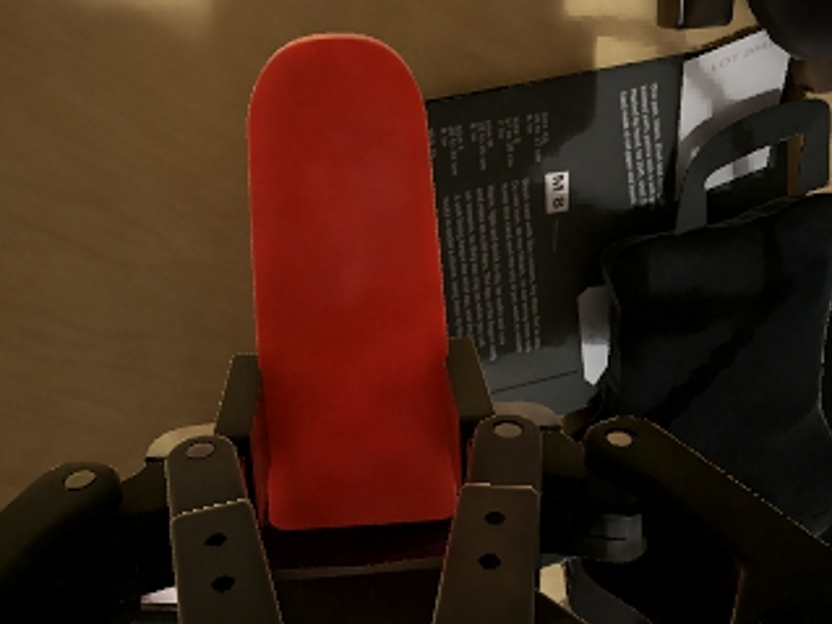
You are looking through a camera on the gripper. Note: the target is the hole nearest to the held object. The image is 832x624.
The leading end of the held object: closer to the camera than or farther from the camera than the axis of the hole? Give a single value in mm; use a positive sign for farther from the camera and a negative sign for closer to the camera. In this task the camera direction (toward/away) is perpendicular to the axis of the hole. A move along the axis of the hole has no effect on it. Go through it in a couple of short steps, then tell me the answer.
Leading end at (363, 502), hole at (365, 528)
Gap along the axis ≈ 4.8 mm
Pushed straight in, it lands at (364, 520)
Its miss has a component of 8.5 px farther from the camera
Scale that way ≈ 2.75 px/mm
Offset = 8.5 / 2.75 = 3.1 mm
So: 3.1

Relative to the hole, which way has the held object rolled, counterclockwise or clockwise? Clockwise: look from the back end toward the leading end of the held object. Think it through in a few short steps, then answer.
Across its leading end, its midline runs from (271, 508) to (455, 496)
Matched to the hole, that would run from (273, 527) to (447, 479)
So it's rolled about 18° clockwise
So: Clockwise

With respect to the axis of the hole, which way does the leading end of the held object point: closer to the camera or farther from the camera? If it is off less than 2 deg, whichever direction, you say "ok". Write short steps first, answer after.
If it were straight, the held object would be seen about 54° from end-on
It's seen about 54° from end-on
Its back end leans 54 - 54 = 0°
So: ok

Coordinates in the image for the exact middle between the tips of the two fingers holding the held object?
(356, 383)

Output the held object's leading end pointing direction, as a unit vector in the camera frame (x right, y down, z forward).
[0.04, 0.95, 0.32]

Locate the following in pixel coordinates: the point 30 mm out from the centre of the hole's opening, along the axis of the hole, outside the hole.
(359, 413)

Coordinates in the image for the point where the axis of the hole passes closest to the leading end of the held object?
(364, 510)

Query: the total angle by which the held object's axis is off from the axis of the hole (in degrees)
1
